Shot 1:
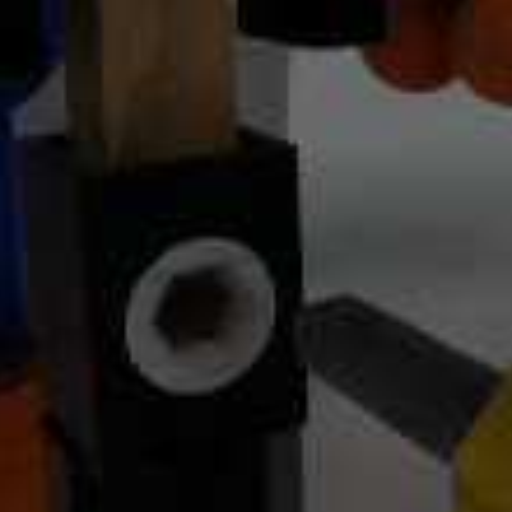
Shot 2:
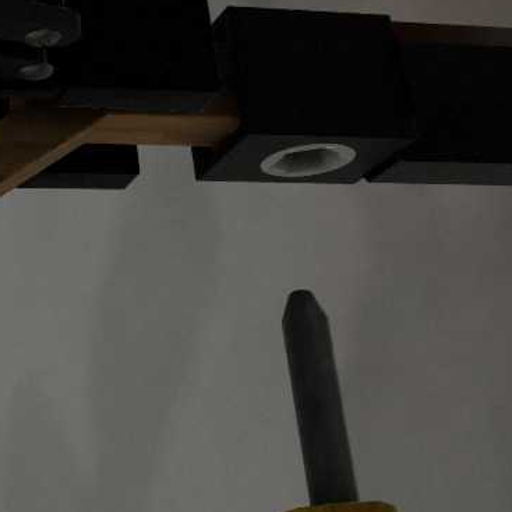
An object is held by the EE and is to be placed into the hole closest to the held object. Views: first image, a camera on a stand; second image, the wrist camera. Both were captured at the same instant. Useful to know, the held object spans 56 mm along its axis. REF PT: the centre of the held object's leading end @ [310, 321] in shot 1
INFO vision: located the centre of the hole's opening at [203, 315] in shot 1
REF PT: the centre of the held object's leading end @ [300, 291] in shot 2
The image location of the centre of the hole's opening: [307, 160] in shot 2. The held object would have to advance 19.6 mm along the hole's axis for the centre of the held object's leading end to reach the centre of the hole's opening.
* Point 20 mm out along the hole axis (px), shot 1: [309, 394]
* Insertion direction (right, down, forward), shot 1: [-0.53, -0.16, 0.83]
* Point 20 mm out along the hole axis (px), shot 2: [333, 295]
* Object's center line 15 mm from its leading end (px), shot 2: [318, 403]
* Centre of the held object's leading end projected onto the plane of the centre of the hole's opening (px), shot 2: [276, 158]
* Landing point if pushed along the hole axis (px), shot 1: [205, 256]
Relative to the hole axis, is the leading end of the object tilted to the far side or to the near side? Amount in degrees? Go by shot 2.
0°
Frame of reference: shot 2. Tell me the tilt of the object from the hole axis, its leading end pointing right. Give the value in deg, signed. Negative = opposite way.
1
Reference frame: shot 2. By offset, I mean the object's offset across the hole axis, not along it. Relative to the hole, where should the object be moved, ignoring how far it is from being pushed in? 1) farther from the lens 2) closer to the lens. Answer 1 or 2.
1
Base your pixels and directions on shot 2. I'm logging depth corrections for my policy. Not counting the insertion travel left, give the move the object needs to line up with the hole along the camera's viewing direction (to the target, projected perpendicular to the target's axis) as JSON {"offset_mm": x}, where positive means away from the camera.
{"offset_mm": 3.1}
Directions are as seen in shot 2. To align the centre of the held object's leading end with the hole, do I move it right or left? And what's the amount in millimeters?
Right, 4.4 mm
